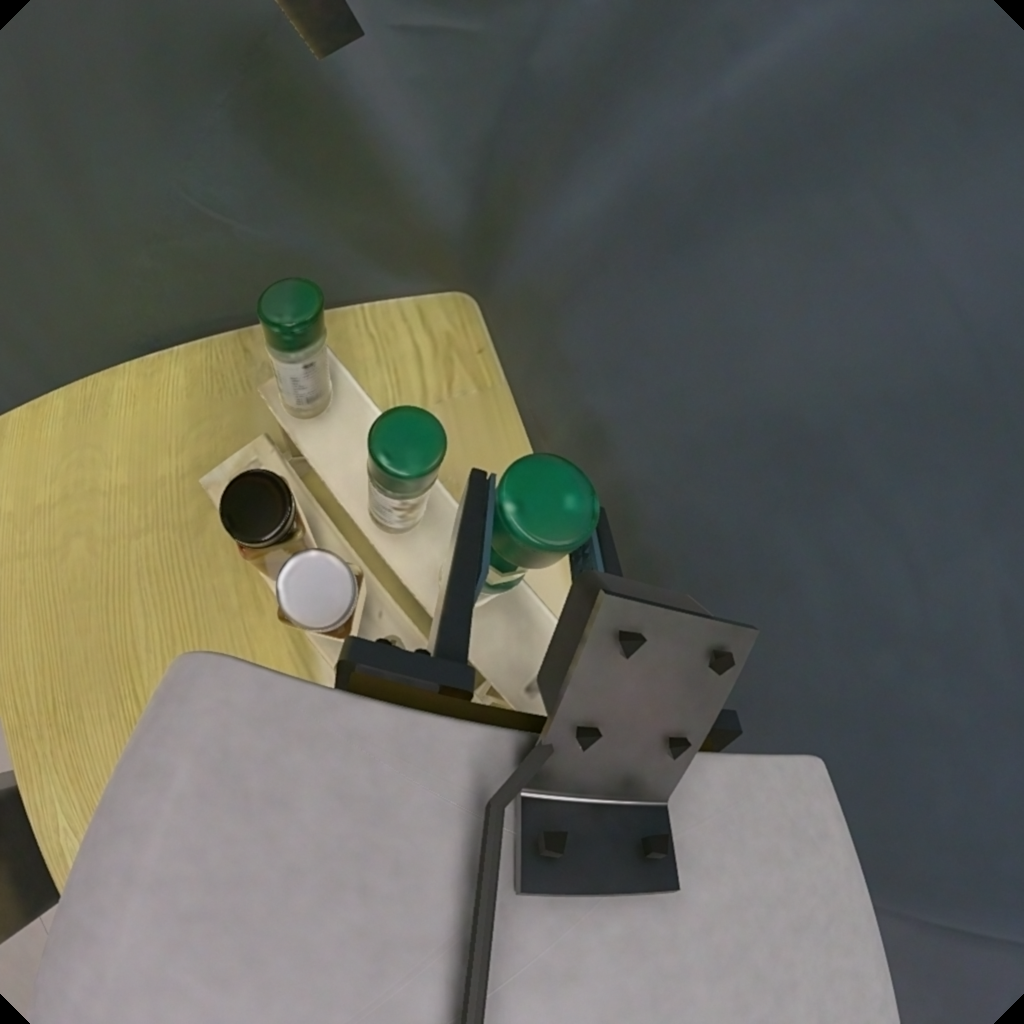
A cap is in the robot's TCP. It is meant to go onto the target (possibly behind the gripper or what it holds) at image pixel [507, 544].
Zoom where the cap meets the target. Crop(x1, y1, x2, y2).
crop(460, 450, 610, 600)
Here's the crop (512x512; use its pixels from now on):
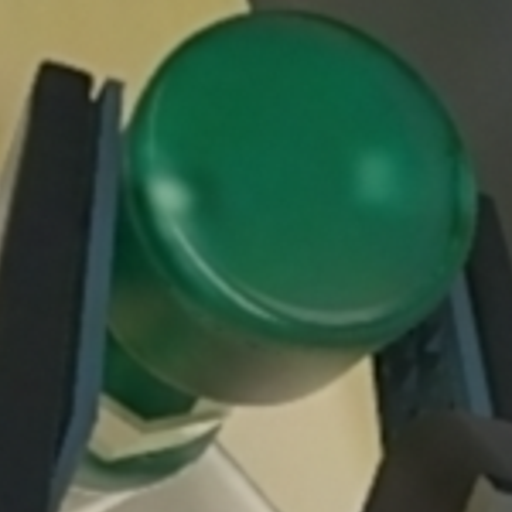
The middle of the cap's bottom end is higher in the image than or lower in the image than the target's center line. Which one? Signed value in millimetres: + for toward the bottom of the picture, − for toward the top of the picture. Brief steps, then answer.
Leading end at [237, 252], target at [161, 321]
Gap along the axis ≈ 31.0 mm
Pushed straight on, it lands at [161, 321]
Its miss has a component of 0.1 px toward the top of the picture
Scale that way ≈ 7.85 px/mm
Offset = 0.1 / 7.85 = 0.0 mm
So: 0.0
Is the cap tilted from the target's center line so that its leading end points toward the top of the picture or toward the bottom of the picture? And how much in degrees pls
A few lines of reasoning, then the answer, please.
Leading end at [237, 252]
20 mm back along its center line: [304, 177]
If it were straight, that would be at [300, 195]
The difference has a component of 18.3 px toward the top of the picture
At about 9.92 px/mm, that's 18.3 / 9.92 = 1.8 mm
Its back end leans asin(1.8 / 20) = 5° that way, so its leading end points toward the bottom of the picture
So: Down, 5°
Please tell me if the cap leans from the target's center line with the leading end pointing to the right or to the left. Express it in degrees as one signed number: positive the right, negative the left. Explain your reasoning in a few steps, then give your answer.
Leading end at [237, 252]
20 mm back along its center line: [304, 177]
If it were straight, that would be at [300, 195]
The difference has a component of 4.3 px to the right
At about 9.89 px/mm, that's 4.3 / 9.89 = 0.4 mm
Its back end leans asin(0.4 / 20) = 1° that way, so its leading end points to the left
So: -1
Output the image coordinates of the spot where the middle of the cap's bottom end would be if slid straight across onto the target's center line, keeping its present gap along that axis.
[237, 252]
